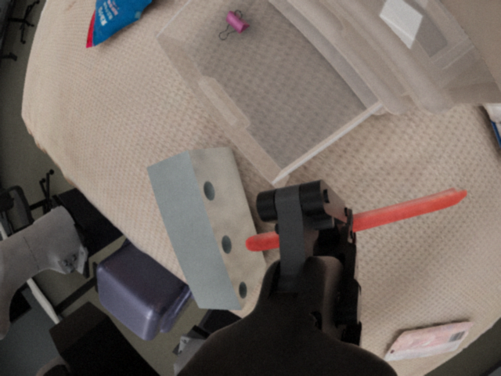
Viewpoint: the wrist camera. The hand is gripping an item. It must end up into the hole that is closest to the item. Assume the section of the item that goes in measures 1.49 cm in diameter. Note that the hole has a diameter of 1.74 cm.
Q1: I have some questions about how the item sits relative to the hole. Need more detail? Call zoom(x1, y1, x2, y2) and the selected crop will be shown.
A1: zoom(190, 210, 290, 310)
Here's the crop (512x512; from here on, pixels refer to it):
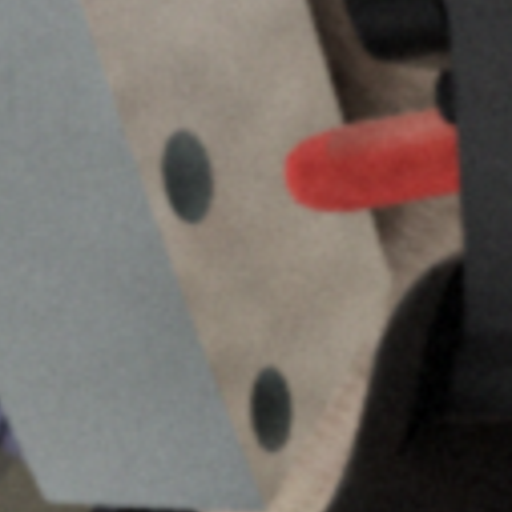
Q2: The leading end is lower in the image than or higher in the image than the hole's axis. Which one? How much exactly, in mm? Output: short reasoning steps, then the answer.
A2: Leading end at x=295, y=177, hole at x=188, y=176
Gap along the axis ≈ 20.2 mm
Pushed straight in, it lands at x=194, y=189
Its miss has a component of 13.8 px toward the bottom of the picture
Scale that way ≈ 5.5 px/mm
Offset = 13.8 / 5.5 = 2.5 mm
Final answer: Lower, 2.5 mm
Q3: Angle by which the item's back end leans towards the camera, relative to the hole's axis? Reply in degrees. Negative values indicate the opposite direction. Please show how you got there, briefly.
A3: Leading end at x=295, y=177
20 mm back along its center line: x=405, y=160
If it were straight, that would be at x=404, y=162
The difference has a component of 0.8 px further from the camera
At about 2.03 px/mm, that's 0.8 / 2.03 = 0.4 mm
Its back end leans asin(0.4 / 20) = 1° that way, so its leading end points nearer to the camera
Final answer: -1
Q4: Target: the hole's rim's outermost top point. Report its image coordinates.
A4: x=182, y=128
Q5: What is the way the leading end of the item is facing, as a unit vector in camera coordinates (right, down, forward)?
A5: [-0.91, 0.23, 0.35]
